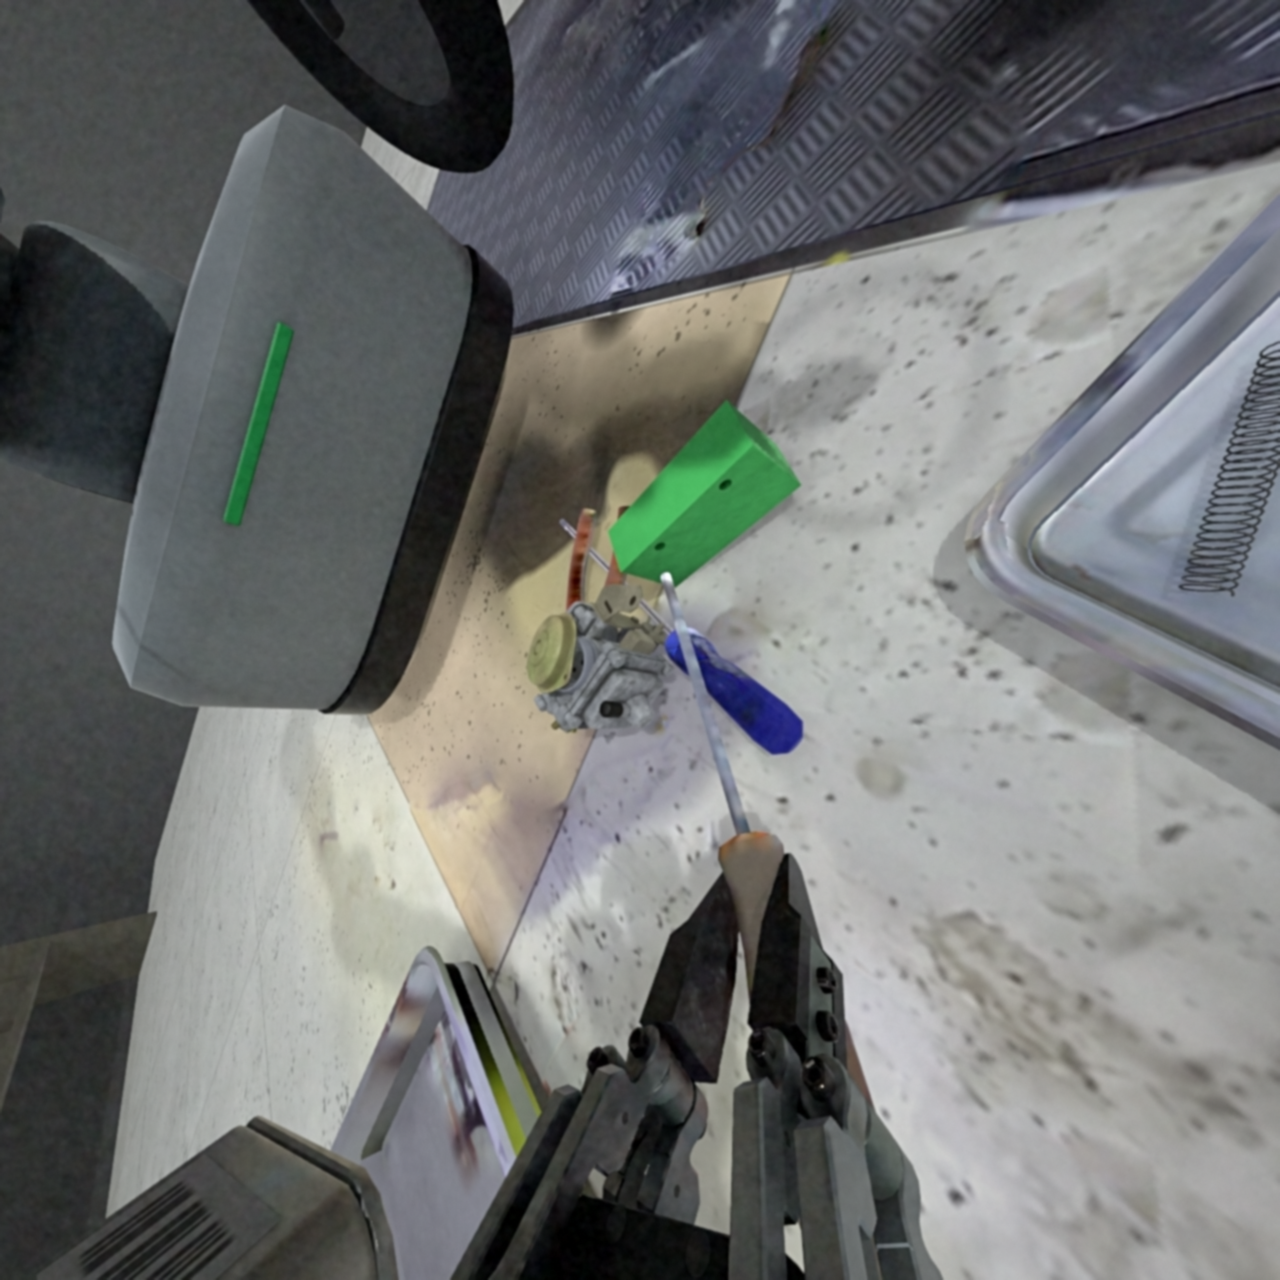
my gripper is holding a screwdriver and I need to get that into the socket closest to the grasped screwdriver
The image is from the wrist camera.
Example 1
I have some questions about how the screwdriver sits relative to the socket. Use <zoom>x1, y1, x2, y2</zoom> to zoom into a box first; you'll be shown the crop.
<zoom>600, 510, 730, 640</zoom>
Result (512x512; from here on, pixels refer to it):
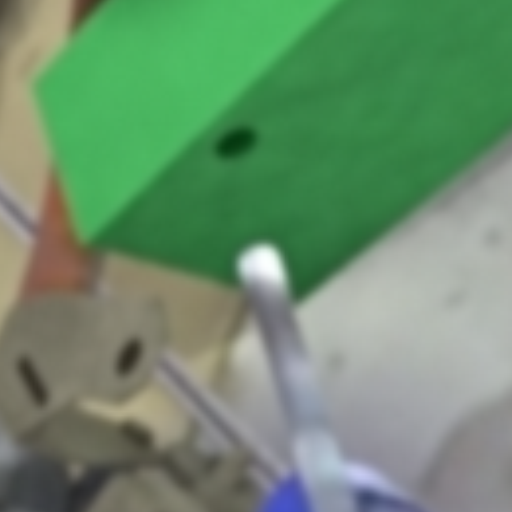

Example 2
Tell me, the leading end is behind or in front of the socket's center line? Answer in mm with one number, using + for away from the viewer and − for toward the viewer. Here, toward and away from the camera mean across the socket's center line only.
-8.5

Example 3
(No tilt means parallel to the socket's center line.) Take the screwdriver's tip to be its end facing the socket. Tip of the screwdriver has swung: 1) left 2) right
2

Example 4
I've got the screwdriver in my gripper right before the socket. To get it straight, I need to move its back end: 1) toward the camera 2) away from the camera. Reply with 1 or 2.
2

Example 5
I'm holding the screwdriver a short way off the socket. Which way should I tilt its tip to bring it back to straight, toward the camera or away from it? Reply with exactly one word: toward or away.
toward

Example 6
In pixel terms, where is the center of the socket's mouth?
[236, 143]

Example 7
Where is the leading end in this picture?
[257, 257]

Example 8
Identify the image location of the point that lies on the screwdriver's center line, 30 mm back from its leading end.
[303, 424]

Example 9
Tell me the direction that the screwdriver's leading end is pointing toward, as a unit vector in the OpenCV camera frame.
[-0.17, -0.83, 0.53]

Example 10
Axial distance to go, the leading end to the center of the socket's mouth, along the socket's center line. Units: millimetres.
25.9 mm

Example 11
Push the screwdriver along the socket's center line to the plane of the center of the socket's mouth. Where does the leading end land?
[205, 119]
